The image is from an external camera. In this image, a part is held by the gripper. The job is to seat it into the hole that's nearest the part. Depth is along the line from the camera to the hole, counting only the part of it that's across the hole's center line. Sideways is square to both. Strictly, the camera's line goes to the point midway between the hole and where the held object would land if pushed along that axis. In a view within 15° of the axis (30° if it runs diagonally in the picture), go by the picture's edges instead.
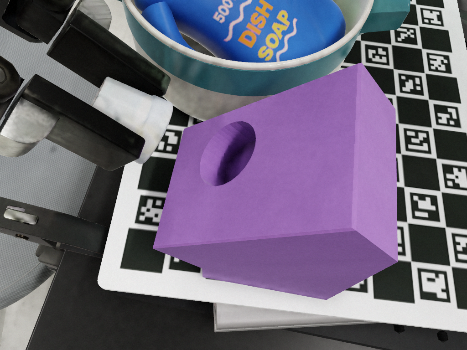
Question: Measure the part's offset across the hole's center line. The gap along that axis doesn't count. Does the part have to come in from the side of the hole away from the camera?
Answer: Yes

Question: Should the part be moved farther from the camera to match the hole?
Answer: No

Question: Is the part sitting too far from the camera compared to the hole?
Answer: Yes

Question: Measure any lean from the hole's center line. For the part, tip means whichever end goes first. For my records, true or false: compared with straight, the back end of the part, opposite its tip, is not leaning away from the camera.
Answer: False

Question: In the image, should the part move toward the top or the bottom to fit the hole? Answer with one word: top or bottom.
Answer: top
